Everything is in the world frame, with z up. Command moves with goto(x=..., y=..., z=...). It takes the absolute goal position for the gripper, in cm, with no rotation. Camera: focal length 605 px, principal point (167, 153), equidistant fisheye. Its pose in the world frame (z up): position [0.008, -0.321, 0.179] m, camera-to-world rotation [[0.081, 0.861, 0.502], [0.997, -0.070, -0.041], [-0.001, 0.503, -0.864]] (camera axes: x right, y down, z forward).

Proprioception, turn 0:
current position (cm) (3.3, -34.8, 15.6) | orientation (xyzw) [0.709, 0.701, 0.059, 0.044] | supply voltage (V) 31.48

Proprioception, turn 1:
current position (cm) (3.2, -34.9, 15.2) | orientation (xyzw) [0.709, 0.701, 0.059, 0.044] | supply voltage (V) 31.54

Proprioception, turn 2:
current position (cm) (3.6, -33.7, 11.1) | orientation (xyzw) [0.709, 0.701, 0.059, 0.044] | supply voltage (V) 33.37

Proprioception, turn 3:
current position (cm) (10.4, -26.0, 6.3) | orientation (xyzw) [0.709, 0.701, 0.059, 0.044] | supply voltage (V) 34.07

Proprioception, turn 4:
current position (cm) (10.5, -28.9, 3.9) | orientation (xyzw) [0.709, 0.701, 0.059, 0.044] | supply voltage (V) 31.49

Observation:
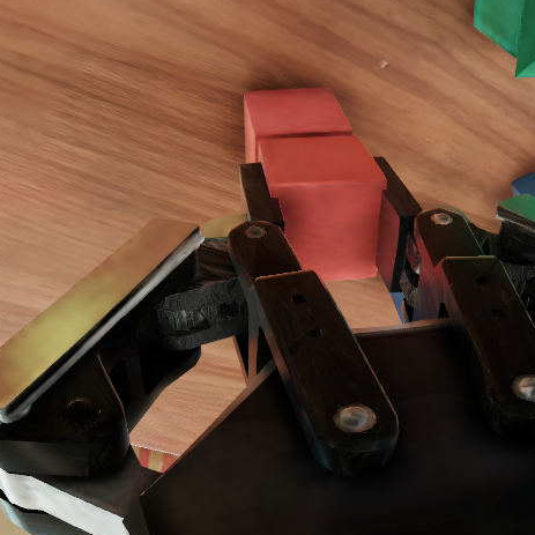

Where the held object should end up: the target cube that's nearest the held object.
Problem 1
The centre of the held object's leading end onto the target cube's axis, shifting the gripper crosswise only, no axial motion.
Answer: goto(x=10.5, y=-28.9, z=3.9)
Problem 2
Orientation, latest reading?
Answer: [0.709, 0.701, 0.059, 0.044]
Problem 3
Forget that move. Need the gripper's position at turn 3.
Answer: (10.4, -26.0, 6.3)
